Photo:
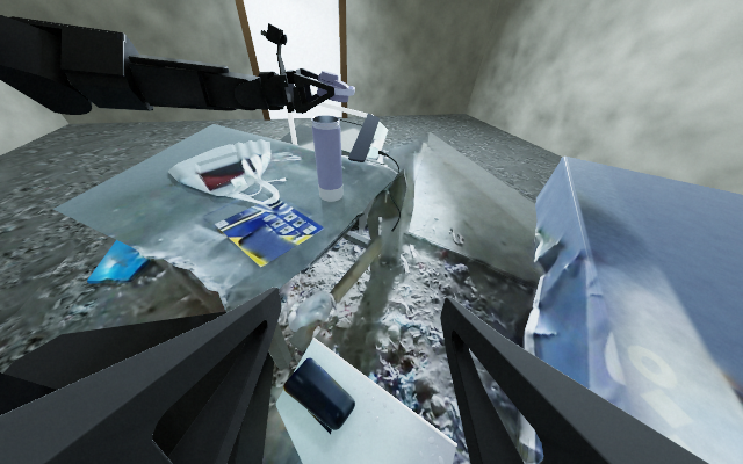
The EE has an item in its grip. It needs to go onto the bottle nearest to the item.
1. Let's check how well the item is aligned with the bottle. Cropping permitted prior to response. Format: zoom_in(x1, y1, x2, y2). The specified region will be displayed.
zoom_in(260, 50, 380, 170)
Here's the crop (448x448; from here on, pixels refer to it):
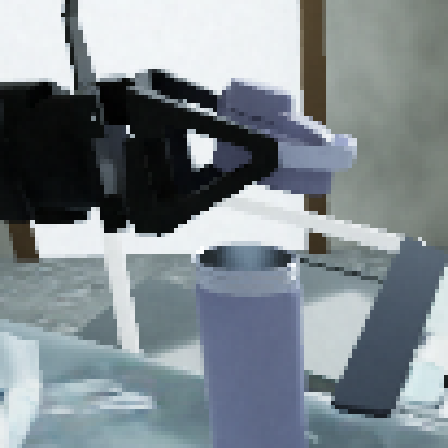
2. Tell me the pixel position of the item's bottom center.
(272, 177)
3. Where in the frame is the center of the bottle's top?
(246, 256)
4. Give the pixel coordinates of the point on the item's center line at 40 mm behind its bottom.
(281, 99)
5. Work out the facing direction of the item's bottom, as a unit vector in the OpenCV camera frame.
[-0.23, 0.75, 0.62]
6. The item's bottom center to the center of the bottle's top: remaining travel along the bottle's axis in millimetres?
Can't tell exactly at this size: probably 7 to 66 mm. A closer look would help.
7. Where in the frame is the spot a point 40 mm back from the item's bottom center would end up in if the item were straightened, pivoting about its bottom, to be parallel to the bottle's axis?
(268, 97)
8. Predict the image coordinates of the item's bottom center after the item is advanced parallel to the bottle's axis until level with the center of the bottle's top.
(276, 252)
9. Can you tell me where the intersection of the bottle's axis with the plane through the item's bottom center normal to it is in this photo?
(240, 180)
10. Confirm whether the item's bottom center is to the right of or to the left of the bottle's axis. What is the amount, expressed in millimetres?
Unclear from this view: somewhere between 10.0 mm right and 22.0 mm right. A closer look or another angle would help.
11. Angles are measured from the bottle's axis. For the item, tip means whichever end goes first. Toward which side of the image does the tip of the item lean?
Left
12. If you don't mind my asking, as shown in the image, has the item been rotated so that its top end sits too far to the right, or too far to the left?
Its top end sits 10° too far to the right.
